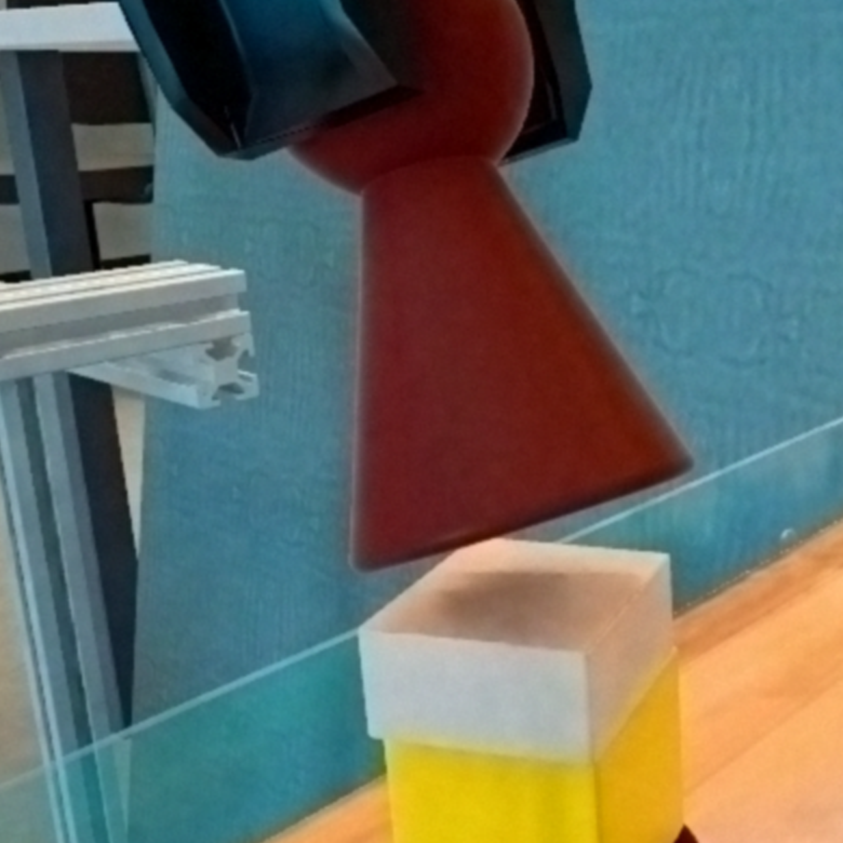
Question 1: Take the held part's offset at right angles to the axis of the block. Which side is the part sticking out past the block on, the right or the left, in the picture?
right
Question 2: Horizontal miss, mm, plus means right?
1 mm
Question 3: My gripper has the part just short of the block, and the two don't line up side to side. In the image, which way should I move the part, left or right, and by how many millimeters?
Left, 1 mm
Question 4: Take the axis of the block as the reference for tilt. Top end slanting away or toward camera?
away
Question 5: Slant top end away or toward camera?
toward
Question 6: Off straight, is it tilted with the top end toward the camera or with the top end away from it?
Top away
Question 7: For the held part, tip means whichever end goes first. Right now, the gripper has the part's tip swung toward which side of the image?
Right
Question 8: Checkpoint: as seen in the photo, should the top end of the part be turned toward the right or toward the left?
right
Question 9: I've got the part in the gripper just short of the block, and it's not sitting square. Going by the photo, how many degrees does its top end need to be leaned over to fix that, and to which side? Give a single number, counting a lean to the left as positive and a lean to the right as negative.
-12°
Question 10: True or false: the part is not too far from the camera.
True
